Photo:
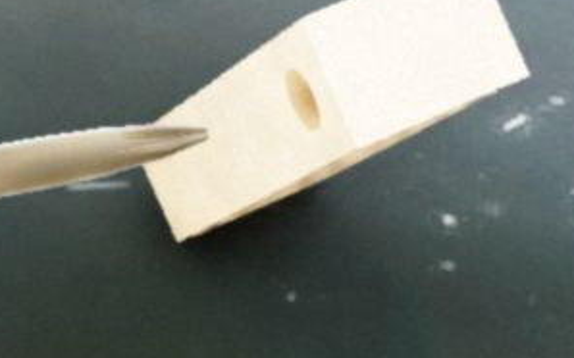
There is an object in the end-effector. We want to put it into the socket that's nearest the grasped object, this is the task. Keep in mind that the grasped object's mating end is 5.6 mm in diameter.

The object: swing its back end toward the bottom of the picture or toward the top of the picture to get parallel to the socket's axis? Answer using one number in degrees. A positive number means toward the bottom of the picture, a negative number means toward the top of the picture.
12
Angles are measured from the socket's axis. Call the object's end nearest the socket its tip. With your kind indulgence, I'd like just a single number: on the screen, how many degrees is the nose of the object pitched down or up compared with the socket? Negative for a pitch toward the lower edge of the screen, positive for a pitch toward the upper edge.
-12°
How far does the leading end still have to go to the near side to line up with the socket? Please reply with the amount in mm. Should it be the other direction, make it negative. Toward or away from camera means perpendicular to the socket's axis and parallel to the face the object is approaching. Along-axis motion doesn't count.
0.2
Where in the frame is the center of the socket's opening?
[302, 100]
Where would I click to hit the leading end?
[207, 133]
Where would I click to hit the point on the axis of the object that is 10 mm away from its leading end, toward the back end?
[128, 147]
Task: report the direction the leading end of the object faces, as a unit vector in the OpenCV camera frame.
[0.88, -0.17, 0.44]
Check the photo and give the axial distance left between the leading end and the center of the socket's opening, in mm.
12.7
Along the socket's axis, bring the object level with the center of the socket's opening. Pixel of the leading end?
[299, 94]
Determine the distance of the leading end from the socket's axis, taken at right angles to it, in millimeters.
0.8
